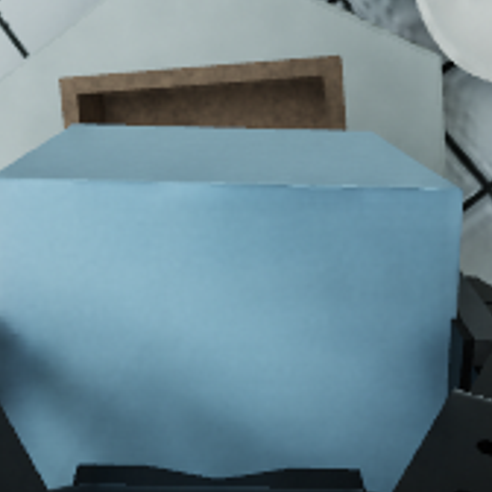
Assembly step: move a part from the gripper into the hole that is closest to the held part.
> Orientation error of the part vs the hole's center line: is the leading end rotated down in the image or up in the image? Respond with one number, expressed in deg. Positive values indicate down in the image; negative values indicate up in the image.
1
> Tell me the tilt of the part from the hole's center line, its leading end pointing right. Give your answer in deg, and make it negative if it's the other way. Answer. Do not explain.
-12
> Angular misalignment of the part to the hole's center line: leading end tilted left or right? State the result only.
left
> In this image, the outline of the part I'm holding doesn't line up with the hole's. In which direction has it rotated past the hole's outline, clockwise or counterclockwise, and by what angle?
Clockwise, 6°.
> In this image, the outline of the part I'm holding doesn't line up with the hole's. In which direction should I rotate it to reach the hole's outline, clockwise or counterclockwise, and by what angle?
Counterclockwise, 6°.
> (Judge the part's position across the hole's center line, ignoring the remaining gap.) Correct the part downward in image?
No
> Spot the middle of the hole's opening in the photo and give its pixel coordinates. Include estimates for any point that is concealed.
(206, 209)
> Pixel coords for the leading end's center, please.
(219, 273)
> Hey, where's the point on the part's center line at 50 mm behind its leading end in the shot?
(219, 355)
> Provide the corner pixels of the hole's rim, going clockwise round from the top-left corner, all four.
(75, 93), (324, 75), (341, 328), (101, 328)
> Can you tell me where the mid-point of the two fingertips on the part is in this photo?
(218, 293)
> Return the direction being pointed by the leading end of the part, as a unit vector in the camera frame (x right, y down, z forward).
[0.02, -0.13, 0.99]
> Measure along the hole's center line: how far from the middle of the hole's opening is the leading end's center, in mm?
Hard to tell at this size: roughly 29 to 54 mm. A closer look would help.
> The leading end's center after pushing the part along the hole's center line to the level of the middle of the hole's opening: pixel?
(249, 228)
